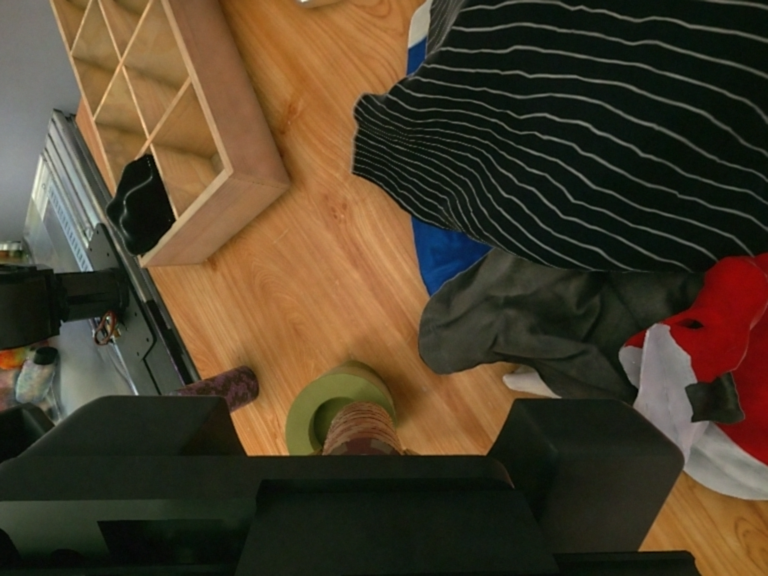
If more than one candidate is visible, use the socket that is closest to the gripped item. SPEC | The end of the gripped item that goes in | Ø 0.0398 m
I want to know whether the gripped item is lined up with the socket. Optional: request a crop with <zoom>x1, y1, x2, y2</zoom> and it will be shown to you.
<zoom>240, 340, 410, 510</zoom>
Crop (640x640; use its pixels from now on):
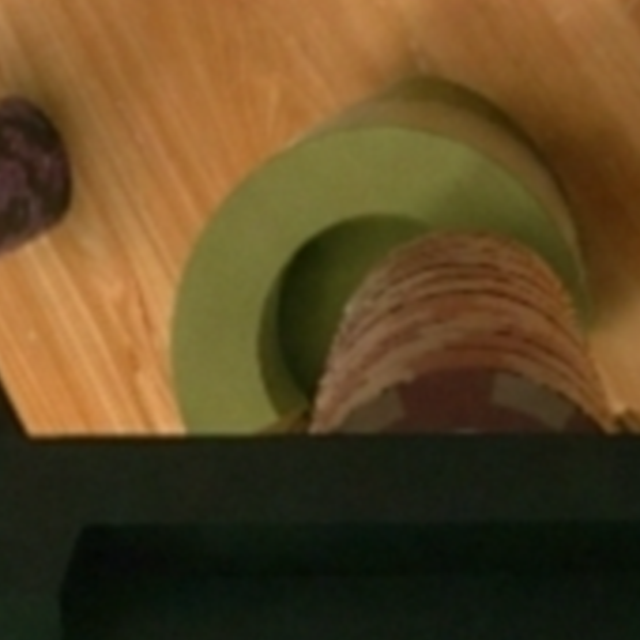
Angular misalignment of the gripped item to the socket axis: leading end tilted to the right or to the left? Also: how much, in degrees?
4° left
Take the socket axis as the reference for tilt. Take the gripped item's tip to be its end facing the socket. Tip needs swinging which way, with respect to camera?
Toward the camera.
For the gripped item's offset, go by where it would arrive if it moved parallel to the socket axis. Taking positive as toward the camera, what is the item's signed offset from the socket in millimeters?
+5 mm
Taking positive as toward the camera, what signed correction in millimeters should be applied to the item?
-5 mm
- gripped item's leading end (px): (459, 356)
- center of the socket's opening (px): (378, 340)
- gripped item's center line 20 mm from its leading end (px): (460, 403)
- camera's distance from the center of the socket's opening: 21.3 cm
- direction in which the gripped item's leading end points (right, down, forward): [-0.08, 0.15, 0.99]
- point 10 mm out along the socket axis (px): (370, 361)
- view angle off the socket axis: 19°
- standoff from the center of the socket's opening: 9 mm
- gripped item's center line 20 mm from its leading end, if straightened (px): (449, 405)
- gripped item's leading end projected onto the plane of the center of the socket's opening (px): (463, 337)
